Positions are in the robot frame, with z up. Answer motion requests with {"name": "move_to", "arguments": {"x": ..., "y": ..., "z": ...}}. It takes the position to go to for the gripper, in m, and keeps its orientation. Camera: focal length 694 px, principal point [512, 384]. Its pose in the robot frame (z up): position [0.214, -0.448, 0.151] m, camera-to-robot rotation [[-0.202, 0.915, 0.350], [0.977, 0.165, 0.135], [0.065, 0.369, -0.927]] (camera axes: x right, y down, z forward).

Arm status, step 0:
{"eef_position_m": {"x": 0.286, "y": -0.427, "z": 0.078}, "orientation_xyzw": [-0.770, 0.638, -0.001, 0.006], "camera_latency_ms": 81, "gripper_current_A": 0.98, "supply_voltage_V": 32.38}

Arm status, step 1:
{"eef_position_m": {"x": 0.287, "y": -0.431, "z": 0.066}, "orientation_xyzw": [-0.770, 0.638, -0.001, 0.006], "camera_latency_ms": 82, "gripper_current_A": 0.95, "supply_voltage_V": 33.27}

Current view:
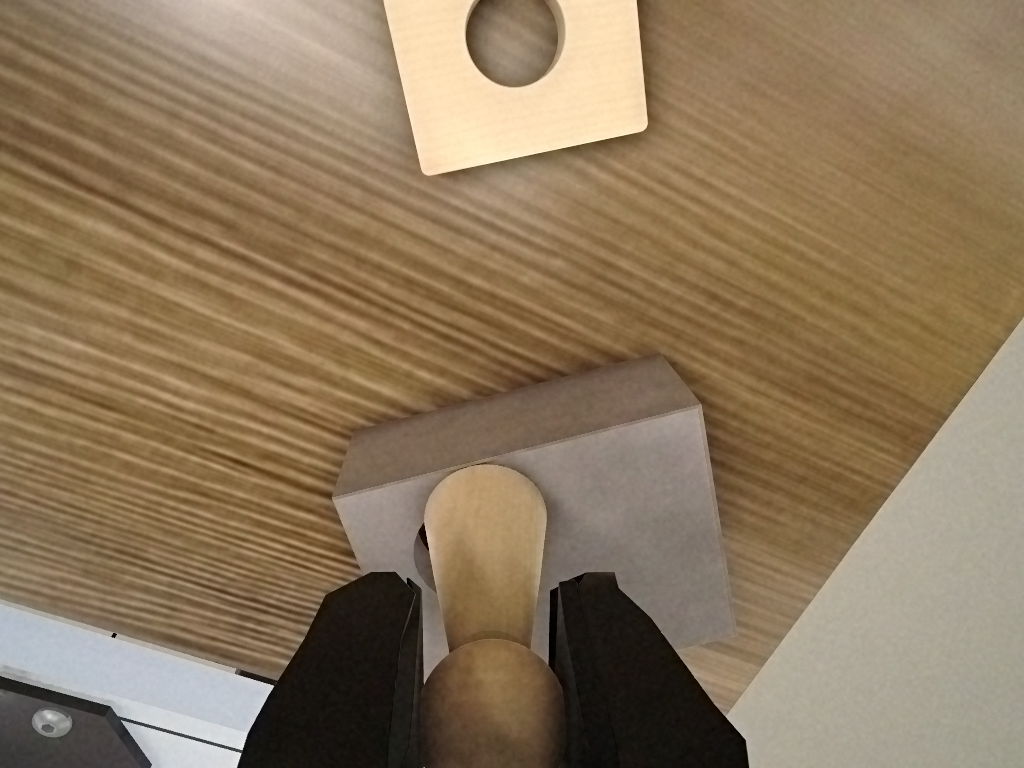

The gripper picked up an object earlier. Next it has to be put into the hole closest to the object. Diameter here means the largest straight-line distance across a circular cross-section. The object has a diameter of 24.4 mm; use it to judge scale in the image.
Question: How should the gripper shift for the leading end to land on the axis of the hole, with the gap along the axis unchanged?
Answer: {"name": "move_to", "arguments": {"x": 0.296, "y": -0.431, "z": 0.066}}
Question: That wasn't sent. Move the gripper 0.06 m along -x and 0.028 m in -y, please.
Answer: {"name": "move_to", "arguments": {"x": 0.227, "y": -0.459, "z": 0.066}}
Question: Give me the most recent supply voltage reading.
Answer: 33.27 V
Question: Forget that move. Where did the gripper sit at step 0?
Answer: {"x": 0.286, "y": -0.427, "z": 0.078}
